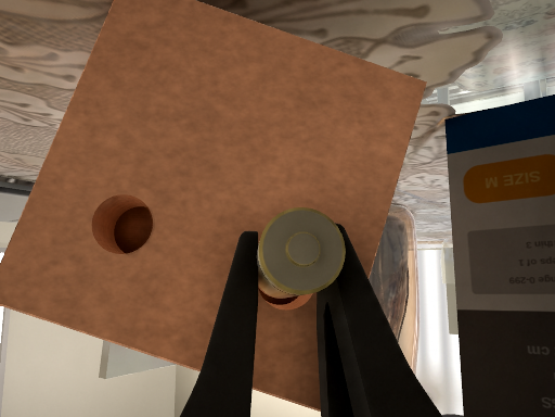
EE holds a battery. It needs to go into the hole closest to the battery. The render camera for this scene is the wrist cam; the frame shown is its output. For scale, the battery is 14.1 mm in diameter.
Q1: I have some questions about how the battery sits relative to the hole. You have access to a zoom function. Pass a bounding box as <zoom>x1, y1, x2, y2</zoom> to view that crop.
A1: <zoom>220, 200, 350, 330</zoom>
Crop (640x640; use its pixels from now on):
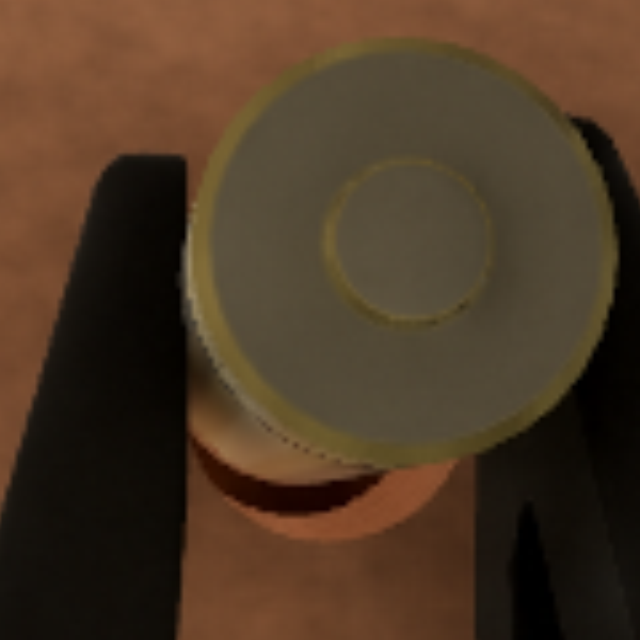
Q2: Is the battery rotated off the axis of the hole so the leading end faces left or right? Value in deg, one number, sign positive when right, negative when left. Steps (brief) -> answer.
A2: Leading end at (294, 350)
50 mm back along its center line: (412, 238)
If it were straight, that would be at (424, 334)
The difference has a component of 10.9 px left
At about 30.88 px/mm, that's 10.9 / 30.88 = 0.4 mm
Its back end leans asin(0.4 / 50) = 0° that way
So: 0
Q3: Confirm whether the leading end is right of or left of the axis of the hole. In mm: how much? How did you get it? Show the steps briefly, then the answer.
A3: Leading end at (294, 350), hole at (328, 392)
Gap along the axis ≈ 3.8 mm
Pushed straight in, it lands at (289, 350)
Its miss has a component of 38.9 px left
Scale that way ≈ 18.0 px/mm
Offset = 38.9 / 18.0 = 2.2 mm
So: Left, 2.2 mm
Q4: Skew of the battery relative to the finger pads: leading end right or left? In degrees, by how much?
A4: 0 degrees
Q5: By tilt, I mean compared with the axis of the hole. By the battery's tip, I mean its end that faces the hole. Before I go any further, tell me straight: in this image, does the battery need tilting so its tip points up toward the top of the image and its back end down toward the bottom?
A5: Yes
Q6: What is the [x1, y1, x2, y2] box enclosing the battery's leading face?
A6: [163, 219, 425, 483]
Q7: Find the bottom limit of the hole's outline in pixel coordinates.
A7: (328, 541)
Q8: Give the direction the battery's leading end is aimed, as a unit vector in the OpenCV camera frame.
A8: [-0.07, 0.20, 0.98]
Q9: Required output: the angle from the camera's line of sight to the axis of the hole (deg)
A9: 6 degrees
